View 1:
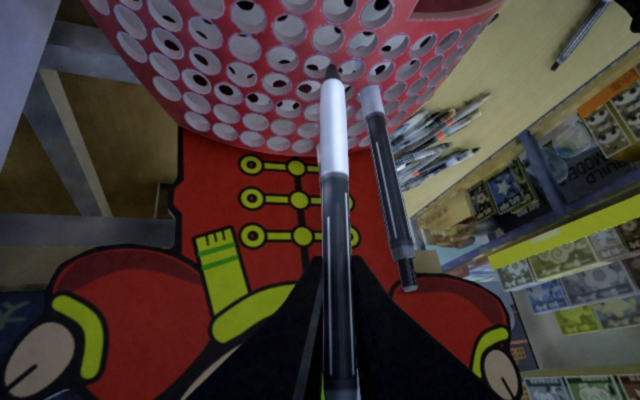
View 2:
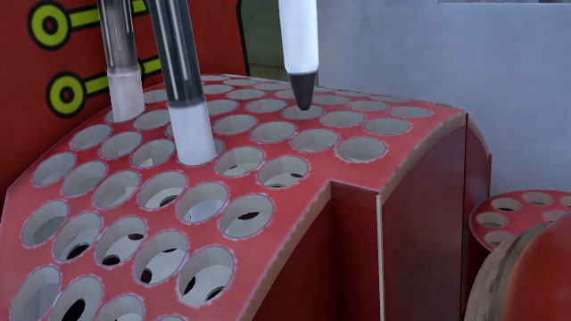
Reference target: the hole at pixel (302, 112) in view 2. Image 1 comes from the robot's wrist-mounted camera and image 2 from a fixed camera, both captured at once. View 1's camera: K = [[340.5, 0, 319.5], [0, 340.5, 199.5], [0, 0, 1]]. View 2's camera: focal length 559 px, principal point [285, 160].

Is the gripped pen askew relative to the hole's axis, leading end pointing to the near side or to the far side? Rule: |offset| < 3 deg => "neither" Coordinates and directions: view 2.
Near side
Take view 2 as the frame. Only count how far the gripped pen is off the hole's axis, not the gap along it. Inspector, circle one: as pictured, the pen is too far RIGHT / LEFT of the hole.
Right
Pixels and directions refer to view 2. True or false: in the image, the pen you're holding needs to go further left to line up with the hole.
True
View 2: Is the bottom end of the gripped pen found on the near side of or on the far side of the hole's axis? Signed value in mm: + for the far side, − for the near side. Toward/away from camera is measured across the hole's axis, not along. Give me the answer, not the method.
-6.4
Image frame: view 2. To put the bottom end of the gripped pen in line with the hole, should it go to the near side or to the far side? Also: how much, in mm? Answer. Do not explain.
6.4 mm to the far side
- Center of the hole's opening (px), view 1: [317, 66]
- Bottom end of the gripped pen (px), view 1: [331, 66]
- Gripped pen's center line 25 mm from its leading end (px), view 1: [333, 110]
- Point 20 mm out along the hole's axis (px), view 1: [323, 99]
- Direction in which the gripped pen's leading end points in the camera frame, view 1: [0.00, -0.90, 0.43]
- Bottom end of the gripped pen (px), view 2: [304, 109]
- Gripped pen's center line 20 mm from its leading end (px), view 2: [300, 43]
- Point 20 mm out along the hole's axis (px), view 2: [298, 49]
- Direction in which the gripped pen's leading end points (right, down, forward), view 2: [0.08, 0.95, 0.30]
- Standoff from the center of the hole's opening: 2.9 mm
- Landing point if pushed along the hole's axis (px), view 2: [305, 118]
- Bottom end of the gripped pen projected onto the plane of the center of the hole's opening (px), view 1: [331, 61]
